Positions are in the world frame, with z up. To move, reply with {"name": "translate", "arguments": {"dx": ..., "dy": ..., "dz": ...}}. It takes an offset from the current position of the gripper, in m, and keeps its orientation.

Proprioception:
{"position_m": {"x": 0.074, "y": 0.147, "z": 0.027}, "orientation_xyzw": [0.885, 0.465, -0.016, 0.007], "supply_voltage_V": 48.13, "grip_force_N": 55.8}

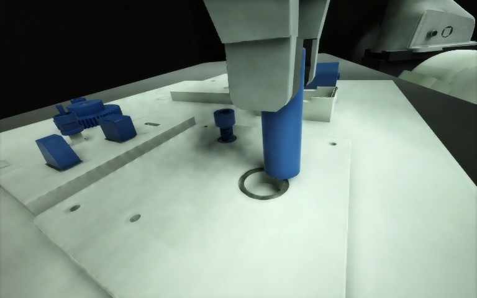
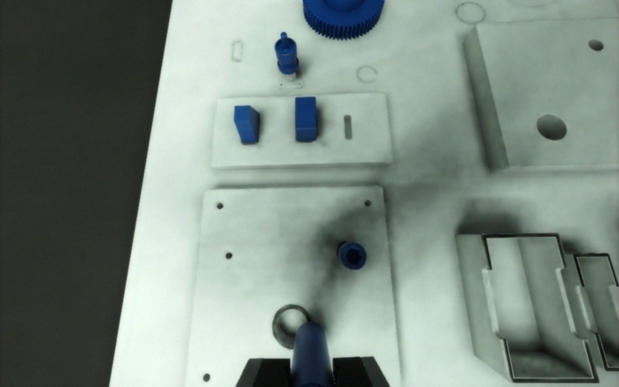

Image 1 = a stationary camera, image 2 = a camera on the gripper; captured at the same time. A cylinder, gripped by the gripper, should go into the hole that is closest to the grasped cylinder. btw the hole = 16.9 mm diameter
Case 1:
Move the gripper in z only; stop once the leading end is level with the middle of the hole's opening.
{"name": "translate", "arguments": {"dx": 0.000, "dy": 0.000, "dz": -0.001}}
